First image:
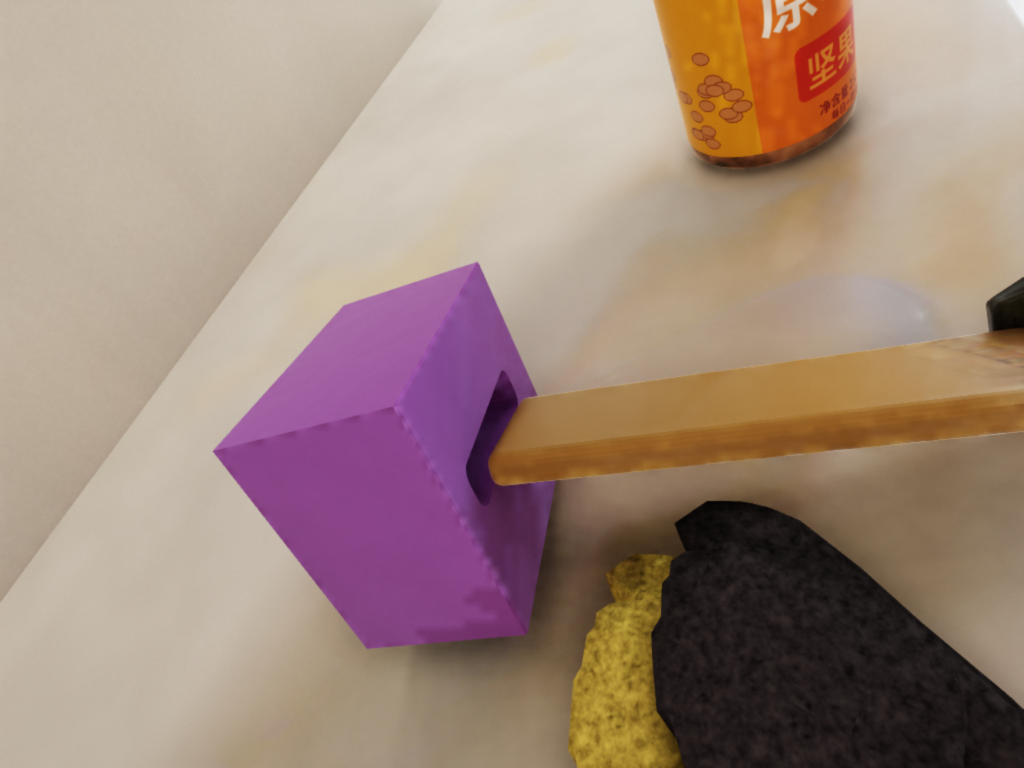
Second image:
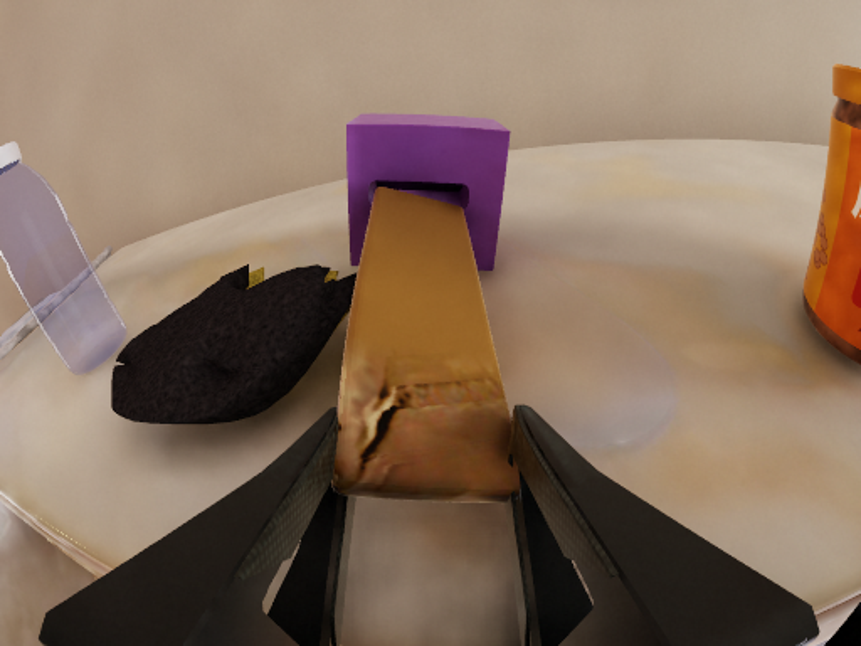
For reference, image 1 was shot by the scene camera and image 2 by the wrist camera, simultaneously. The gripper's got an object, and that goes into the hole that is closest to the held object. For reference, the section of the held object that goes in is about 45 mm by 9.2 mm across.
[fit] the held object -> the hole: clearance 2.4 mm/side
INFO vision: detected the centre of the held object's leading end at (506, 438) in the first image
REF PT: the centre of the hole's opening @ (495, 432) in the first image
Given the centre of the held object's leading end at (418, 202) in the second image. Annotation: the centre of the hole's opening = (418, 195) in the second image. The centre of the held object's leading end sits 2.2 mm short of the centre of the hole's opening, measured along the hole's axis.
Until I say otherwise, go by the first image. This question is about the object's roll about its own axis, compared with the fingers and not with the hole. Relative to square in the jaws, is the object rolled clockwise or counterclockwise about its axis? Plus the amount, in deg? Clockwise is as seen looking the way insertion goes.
17° clockwise

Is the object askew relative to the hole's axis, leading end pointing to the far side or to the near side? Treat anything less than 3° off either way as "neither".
Near side

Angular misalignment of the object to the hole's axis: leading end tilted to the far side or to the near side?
Near side

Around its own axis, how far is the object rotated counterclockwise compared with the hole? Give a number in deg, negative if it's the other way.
-14

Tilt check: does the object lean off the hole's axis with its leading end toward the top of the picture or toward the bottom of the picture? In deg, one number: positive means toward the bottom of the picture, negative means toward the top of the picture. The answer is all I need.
-5
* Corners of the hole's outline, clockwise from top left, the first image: (502, 365), (519, 401), (485, 513), (463, 472)
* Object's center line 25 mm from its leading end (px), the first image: (594, 427)
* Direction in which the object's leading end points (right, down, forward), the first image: [-0.95, 0.14, 0.27]
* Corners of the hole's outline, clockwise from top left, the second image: (368, 180), (470, 184), (467, 210), (368, 207)
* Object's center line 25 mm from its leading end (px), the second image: (419, 225)
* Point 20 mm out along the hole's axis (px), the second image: (418, 208)
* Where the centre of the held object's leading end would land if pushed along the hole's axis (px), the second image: (418, 200)
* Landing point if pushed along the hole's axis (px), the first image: (499, 439)

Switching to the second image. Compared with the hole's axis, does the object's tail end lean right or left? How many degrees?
2° right

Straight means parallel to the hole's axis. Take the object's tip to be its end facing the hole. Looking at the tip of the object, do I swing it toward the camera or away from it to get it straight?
Away

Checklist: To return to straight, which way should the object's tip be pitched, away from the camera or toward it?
The tip should be pitched 7° away from the camera.
